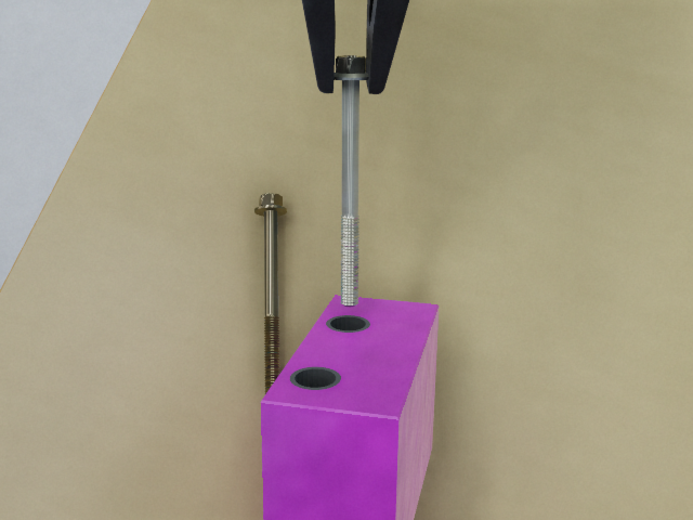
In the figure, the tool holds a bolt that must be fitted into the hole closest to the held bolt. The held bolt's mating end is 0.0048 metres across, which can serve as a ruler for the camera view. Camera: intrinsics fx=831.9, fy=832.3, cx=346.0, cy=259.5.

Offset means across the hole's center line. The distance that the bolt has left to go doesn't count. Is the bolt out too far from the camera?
Yes
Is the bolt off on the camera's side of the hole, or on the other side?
the other side
